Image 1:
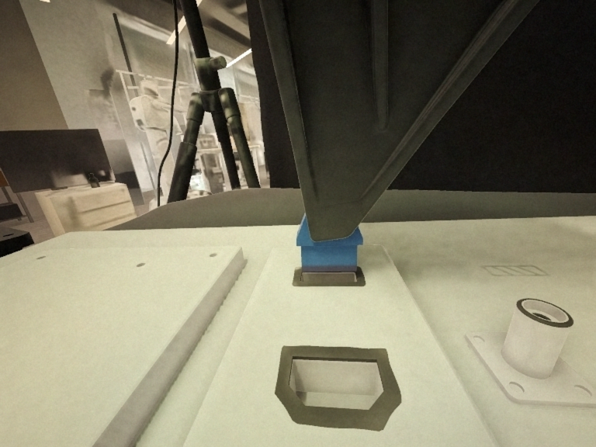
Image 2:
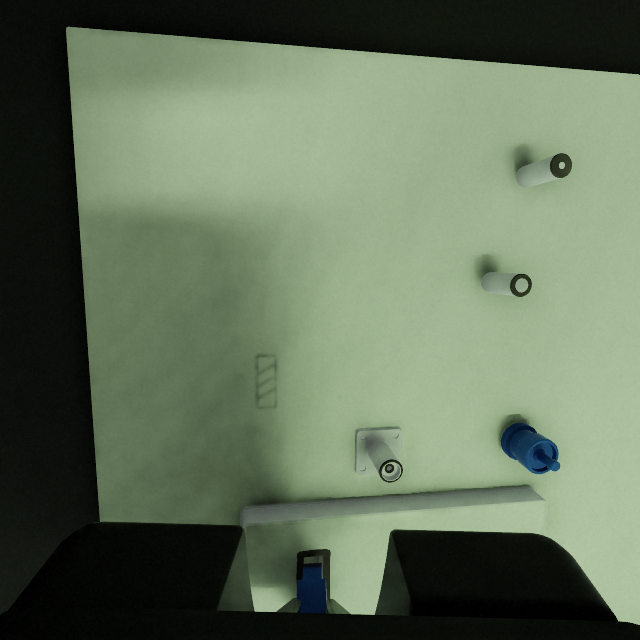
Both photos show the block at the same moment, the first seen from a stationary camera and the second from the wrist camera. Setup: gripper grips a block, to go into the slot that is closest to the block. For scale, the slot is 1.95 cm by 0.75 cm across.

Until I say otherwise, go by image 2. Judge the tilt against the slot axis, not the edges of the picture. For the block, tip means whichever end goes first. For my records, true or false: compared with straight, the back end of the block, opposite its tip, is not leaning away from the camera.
True
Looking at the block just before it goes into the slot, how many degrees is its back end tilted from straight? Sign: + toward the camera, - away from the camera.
+3°
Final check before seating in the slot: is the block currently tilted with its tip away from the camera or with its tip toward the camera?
It is tilted with its tip 3° away from the camera.
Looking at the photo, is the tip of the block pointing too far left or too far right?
It's pointing too far right.
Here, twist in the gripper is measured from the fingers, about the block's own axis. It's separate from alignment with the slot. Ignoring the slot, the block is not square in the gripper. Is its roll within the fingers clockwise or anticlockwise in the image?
Anticlockwise
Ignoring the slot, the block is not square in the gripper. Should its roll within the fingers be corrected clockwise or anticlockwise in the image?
Clockwise
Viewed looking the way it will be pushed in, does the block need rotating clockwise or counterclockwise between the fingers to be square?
clockwise
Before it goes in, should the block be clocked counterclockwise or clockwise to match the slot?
clockwise
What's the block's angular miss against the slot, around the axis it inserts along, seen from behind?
4 degrees counterclockwise
